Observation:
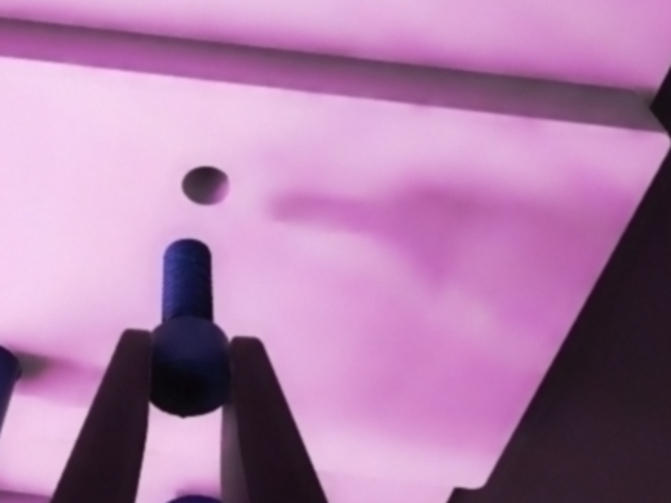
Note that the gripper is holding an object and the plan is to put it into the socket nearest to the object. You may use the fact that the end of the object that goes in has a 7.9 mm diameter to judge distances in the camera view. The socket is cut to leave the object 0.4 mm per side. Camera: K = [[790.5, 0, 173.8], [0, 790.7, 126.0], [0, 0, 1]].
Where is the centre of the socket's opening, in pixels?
(206, 186)

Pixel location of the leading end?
(187, 254)

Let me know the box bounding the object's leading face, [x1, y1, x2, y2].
[163, 236, 211, 271]

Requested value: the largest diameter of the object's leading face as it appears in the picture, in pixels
47 px

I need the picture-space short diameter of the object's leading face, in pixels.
36 px

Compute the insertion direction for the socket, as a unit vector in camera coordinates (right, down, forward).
[0.08, -0.56, 0.82]

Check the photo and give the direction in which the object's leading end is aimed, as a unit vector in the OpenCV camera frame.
[0.01, -0.53, 0.84]

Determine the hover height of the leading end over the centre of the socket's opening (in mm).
15.5 mm

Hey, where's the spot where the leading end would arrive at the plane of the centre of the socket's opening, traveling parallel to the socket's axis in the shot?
(192, 195)

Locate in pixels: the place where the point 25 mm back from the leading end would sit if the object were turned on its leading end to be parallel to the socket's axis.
(176, 376)

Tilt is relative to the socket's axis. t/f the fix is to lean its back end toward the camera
false

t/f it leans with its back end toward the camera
true

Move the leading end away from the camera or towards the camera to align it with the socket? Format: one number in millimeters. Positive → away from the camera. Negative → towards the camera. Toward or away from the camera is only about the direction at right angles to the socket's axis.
-2.4

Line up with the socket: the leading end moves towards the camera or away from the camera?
Towards
